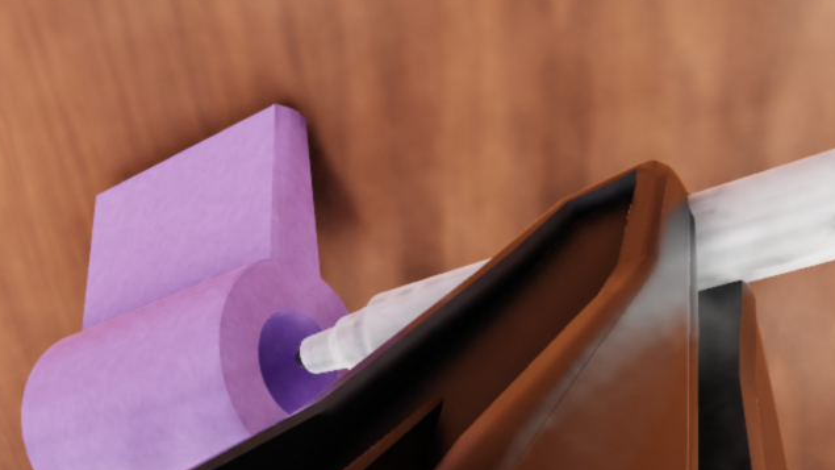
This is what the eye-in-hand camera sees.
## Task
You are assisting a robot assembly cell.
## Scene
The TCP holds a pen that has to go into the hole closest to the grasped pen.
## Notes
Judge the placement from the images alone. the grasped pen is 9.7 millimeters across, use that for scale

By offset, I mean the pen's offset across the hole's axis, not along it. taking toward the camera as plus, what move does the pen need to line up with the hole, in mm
-5.1 mm
